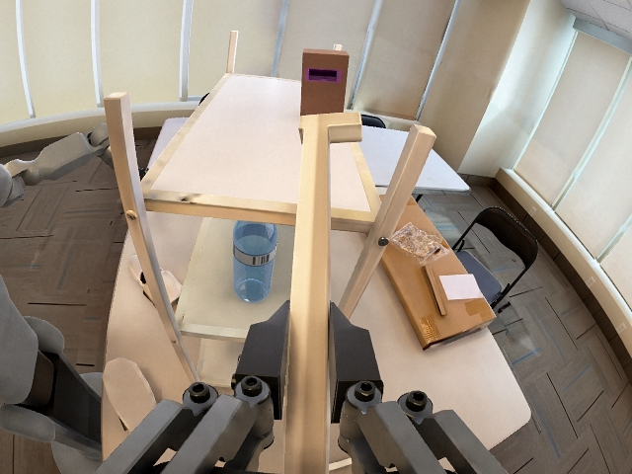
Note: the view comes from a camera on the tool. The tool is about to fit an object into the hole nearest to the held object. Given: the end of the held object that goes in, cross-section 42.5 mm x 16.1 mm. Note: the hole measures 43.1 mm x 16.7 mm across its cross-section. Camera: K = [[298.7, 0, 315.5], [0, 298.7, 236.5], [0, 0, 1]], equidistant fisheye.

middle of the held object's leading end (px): [330, 121]
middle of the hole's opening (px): [323, 75]
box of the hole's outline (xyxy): [308, 69, 338, 81]
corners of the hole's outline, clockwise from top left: [308, 69], [338, 71], [337, 81], [308, 79]
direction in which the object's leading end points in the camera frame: [0.02, -0.83, 0.55]
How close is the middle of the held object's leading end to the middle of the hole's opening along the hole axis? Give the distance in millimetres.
Hard to tell from nearly end-on: probably 210 to 257 mm. A look from the side would help.
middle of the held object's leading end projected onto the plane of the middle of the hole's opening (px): [322, 62]
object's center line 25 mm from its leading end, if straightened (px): [332, 136]
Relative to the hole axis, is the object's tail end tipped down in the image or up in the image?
down
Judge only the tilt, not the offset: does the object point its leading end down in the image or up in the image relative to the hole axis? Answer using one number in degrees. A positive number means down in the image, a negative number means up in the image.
-13
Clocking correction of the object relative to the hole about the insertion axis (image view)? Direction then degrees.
CW 10 deg
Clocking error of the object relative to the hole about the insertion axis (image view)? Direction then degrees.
CCW 10 deg
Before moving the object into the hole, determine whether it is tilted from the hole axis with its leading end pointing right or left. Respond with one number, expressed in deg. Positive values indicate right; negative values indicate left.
2
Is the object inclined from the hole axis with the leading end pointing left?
no
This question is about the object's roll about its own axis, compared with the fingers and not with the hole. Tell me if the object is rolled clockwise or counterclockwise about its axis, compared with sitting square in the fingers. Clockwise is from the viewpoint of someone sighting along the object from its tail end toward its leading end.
counterclockwise
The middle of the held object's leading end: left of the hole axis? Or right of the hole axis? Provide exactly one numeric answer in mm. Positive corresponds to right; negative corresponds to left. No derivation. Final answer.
-1
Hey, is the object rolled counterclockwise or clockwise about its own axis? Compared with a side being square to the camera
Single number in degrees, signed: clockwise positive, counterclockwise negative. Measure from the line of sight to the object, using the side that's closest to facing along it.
-4
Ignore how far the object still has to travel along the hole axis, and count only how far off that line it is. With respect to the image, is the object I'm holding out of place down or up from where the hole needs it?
up
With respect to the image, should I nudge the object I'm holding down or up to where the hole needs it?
down
